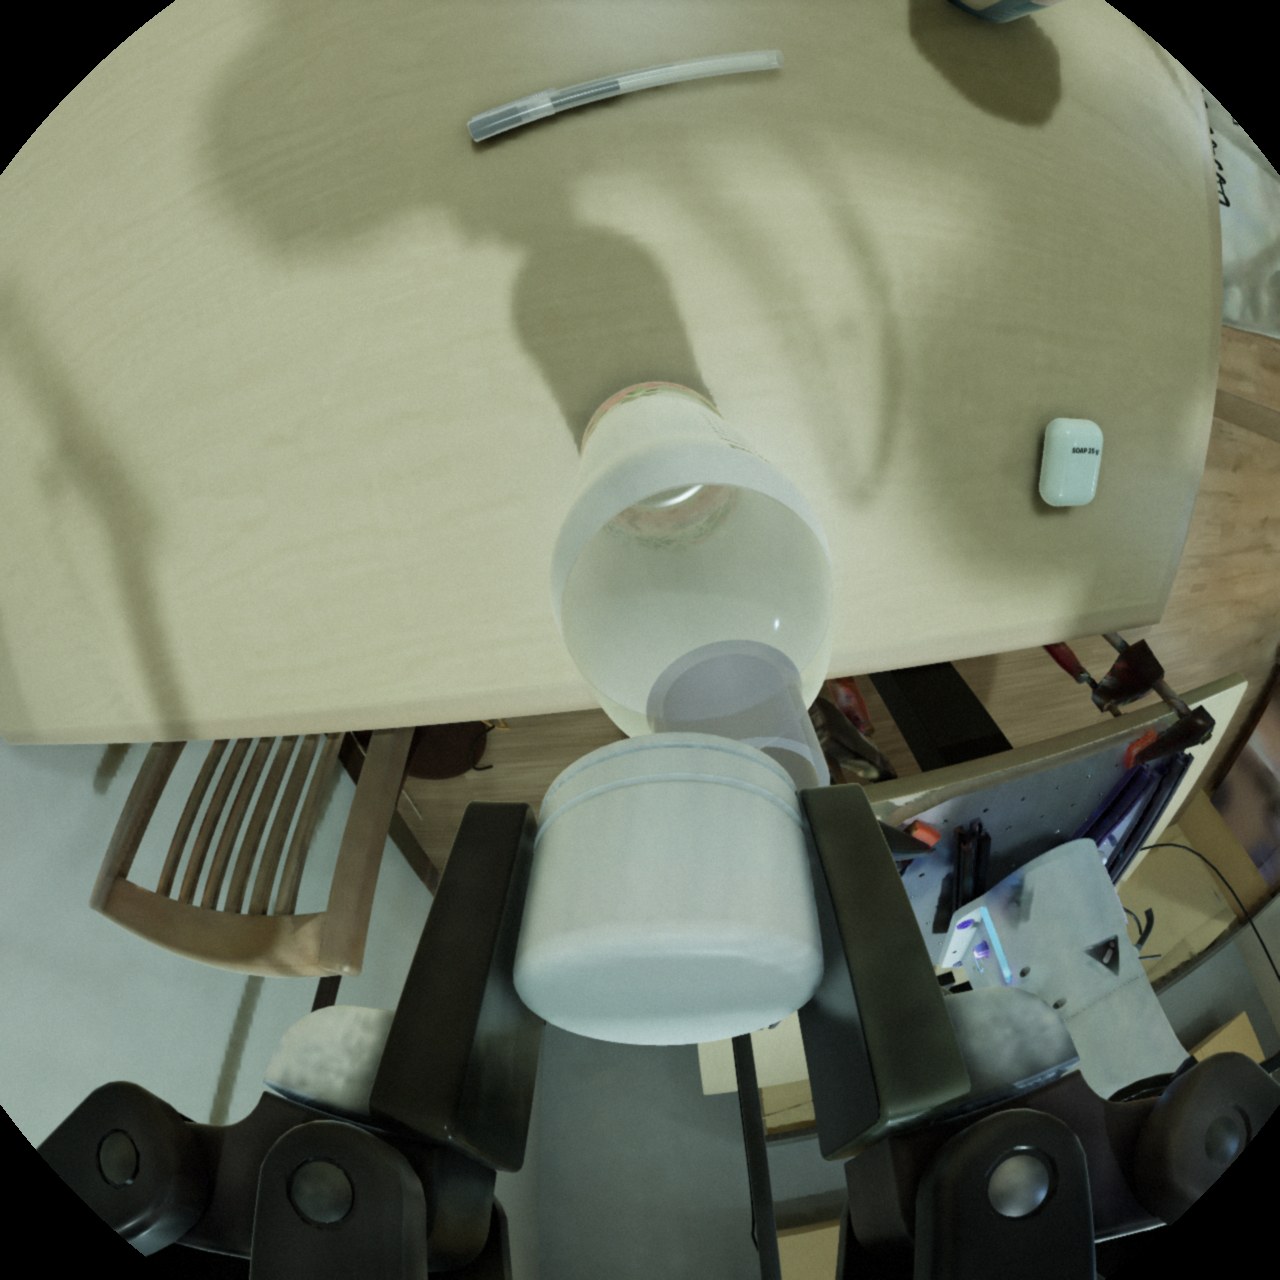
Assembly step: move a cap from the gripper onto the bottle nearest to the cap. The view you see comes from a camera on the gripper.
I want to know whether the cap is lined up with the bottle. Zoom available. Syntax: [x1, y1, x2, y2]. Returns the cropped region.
[330, 620, 870, 1160]
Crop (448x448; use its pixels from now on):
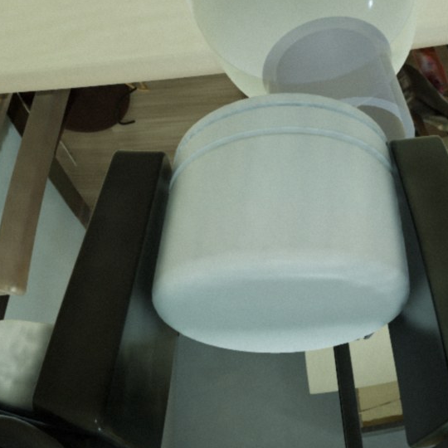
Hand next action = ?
Swing the cap's tail end 3 deg right and 3 deg away from the camera, pivoting on its leading end. Shift the cap 10.3 mm right and 8.4 mm away from the camera. Then push it straight on.
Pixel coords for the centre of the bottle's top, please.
[345, 150]
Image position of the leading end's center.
[282, 170]
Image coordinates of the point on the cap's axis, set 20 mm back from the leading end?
[285, 295]
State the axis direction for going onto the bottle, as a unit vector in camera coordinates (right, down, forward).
[-0.04, -0.55, 0.84]
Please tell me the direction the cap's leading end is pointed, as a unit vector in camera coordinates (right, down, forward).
[0.02, -0.51, 0.86]
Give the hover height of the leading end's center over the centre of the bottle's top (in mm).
8.4 mm
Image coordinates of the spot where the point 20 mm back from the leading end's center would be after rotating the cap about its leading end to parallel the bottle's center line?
[294, 297]
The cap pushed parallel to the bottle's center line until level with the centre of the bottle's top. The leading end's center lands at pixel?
[278, 129]
